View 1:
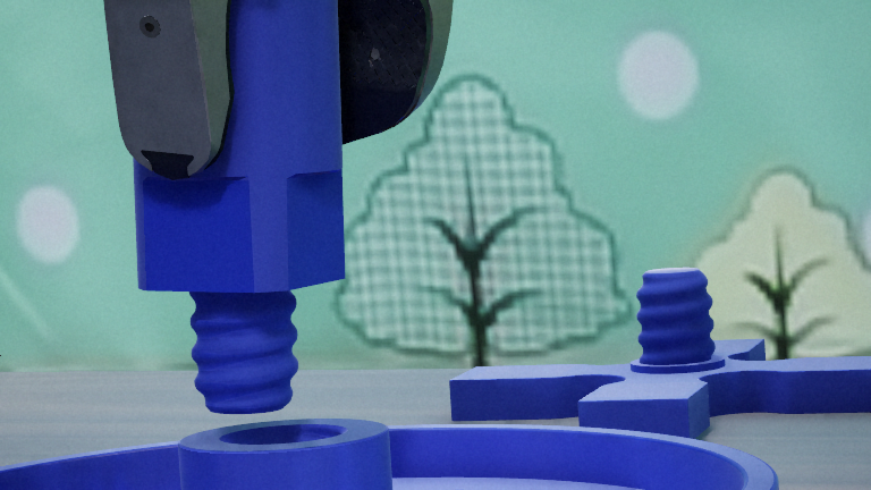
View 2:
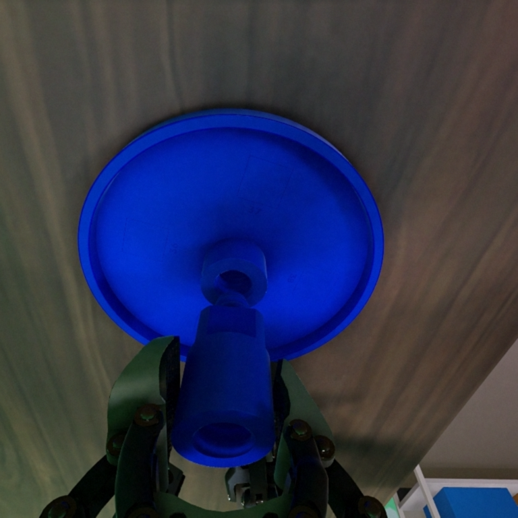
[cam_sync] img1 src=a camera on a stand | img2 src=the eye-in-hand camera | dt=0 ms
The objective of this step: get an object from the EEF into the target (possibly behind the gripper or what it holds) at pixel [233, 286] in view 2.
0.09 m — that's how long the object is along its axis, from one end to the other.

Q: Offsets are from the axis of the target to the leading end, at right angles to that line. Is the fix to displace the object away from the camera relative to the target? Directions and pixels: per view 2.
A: No
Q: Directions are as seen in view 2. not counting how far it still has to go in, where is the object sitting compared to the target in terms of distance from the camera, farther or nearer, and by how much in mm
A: farther, 7.6 mm
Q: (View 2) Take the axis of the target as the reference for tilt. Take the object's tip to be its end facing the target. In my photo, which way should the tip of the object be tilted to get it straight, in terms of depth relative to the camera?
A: Toward the camera
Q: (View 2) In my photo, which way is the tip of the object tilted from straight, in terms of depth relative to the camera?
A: Away from the camera
